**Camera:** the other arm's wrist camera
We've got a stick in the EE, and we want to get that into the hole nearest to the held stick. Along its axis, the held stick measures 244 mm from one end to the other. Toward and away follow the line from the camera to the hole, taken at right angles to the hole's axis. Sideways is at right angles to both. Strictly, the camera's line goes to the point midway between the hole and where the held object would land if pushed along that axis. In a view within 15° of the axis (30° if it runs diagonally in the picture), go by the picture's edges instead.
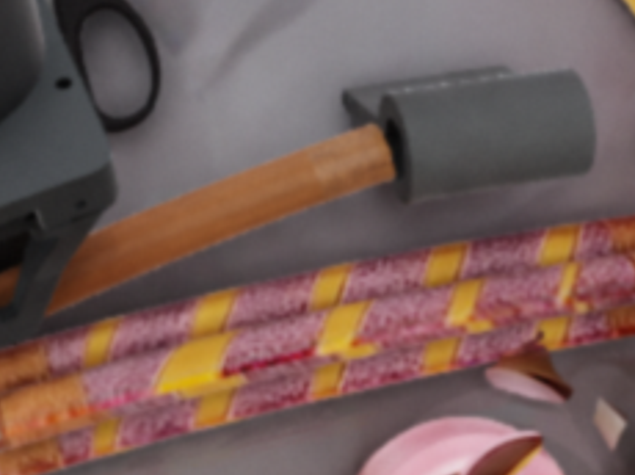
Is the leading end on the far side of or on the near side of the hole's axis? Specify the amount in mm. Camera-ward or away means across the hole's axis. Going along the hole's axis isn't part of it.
Hard to tell from this view: probably between 9.0 mm to the near side and 5.0 mm to the far side. A closer look or another angle would help.
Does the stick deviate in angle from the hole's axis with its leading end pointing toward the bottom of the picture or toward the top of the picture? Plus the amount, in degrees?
9 deg up
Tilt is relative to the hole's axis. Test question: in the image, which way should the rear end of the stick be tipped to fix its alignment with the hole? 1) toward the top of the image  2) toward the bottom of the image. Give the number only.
1
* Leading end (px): x=385, y=150
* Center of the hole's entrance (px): x=394, y=148
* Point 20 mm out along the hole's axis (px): x=329, y=160
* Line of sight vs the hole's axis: 76 deg
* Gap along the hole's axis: 4.2 mm
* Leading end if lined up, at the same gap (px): x=380, y=151
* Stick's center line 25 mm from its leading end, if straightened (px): x=301, y=166
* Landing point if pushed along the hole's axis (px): x=399, y=147
